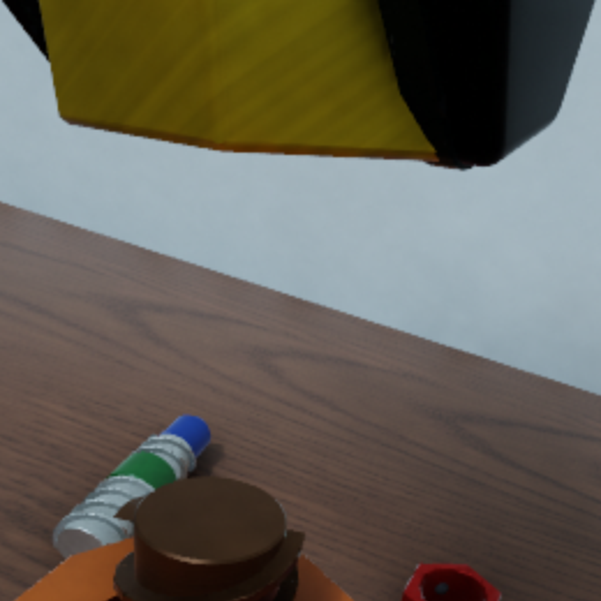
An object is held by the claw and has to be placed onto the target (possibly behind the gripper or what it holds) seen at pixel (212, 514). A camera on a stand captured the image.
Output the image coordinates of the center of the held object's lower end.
[286, 136]

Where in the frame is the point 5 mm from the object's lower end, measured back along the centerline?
[284, 68]

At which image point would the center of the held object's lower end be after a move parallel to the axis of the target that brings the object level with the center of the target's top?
[252, 508]

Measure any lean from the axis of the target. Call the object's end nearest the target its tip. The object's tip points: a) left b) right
b

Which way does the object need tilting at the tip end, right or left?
Left

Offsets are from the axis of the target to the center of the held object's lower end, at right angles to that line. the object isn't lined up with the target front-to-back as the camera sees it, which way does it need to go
forward, toward the camera

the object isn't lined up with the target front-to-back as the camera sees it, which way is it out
back, away from the camera

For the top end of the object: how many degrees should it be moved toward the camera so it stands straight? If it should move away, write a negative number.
+5°

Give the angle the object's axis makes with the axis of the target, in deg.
9 degrees
